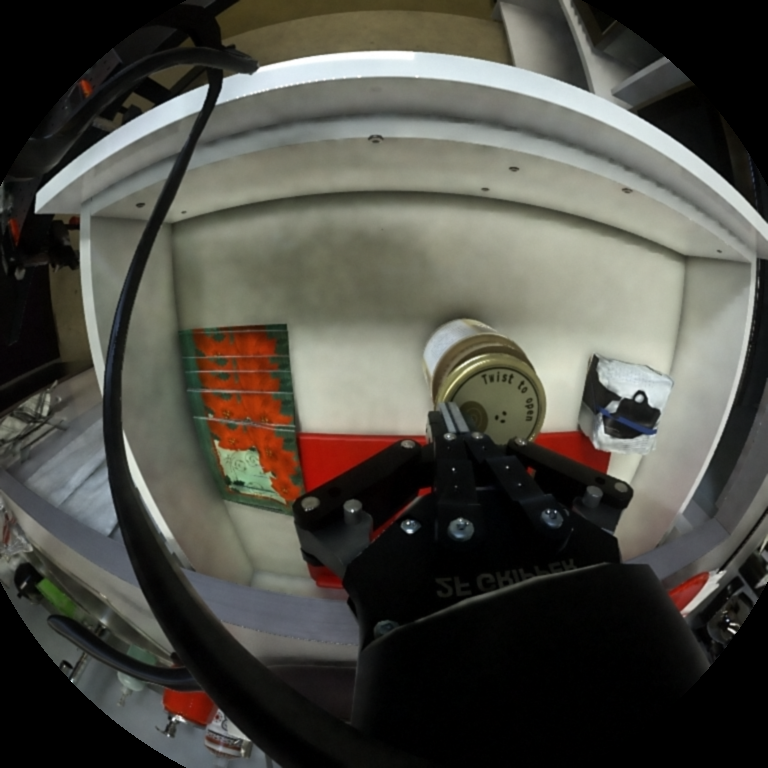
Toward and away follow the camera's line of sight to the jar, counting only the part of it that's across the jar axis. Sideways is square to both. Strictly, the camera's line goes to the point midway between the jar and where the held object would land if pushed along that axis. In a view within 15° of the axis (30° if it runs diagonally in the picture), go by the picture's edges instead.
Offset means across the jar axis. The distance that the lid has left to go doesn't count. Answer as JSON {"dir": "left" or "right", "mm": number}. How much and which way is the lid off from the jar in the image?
{"dir": "left", "mm": 6.0}
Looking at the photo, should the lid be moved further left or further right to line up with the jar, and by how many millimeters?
Further right, 6.0 mm
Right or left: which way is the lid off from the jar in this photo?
It's off to the left.
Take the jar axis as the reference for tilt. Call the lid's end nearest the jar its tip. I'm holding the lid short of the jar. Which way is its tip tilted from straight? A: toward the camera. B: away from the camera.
B
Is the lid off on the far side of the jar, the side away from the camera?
Yes
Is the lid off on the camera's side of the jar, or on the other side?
the other side
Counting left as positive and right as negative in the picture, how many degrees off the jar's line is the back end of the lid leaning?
-4°
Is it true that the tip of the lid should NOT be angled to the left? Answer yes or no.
yes
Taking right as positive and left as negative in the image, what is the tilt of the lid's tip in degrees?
-4°
